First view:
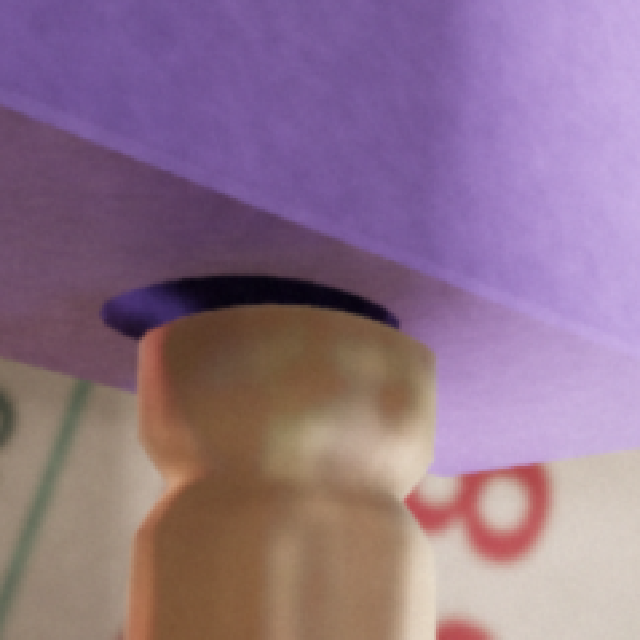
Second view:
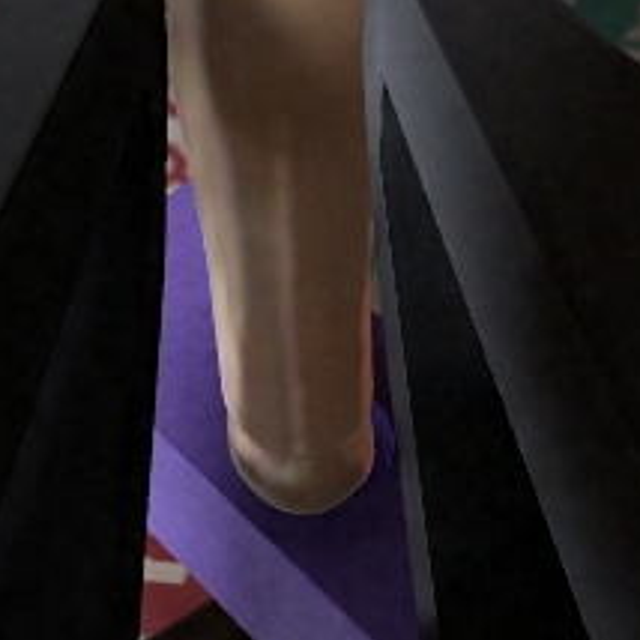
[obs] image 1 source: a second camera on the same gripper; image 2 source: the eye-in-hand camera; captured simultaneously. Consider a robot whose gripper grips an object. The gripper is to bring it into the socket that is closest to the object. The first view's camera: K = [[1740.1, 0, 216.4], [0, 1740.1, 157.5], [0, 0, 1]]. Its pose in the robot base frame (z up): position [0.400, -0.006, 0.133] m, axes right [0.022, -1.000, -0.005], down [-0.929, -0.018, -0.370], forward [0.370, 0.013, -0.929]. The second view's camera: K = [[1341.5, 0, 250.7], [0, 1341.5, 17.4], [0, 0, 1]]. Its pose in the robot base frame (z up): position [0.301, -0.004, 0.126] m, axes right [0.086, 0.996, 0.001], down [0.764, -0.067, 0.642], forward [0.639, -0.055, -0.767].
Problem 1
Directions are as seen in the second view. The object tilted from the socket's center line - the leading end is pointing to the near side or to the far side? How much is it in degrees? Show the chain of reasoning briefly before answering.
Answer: If it were straight, the object would be seen about 32° from end-on
It's seen about 32° from end-on
Its tail end leans 32 - 32 = 0°
=> 0°

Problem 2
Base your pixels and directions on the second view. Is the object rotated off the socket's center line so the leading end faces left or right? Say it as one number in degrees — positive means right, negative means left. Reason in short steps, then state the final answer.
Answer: Leading end at [301, 449]
50 mm back along its center line: [274, 94]
If it were straight, that would be at [261, 93]
The difference has a component of 13.4 px right
At about 12.76 px/mm, that's 13.4 / 12.76 = 1.1 mm
Its tail end leans asin(1.1 / 50) = 1° that way, so its leading end points left
=> -1

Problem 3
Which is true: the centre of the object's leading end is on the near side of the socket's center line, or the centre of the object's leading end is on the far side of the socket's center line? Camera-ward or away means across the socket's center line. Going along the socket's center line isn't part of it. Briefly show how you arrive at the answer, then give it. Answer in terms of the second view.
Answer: The second view: leading end at [301, 449], socket at [320, 435]
The first view: leading end at [289, 344], socket at [250, 322]
Let g be the gap along the axis, d the offset away from the second view's camera, and s the offset to the right in the second view
s ≈ -2.1 mm
In the second view it looks -1.2 mm out along the axis: 0.54 g + 0.84 d + 0.01 s = -1.2
In the first view it looks 1.1 mm out along the axis: 0.96 g + 0.28 d + 0.01 s = 1.1
Solving: g = 1.9 mm, d = -2.7 mm
=> near side
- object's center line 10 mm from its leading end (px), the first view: [284, 548]
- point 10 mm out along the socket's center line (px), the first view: [247, 517]
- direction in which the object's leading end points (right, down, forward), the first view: [0.04, -0.93, 0.37]
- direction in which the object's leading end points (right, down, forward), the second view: [0.07, 0.76, 0.64]
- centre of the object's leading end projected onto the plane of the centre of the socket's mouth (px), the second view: [302, 459]
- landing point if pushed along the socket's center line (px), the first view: [290, 307]

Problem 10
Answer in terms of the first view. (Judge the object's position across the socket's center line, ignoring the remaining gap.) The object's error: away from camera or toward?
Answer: Toward the camera.

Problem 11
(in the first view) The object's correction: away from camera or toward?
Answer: Away from the camera.
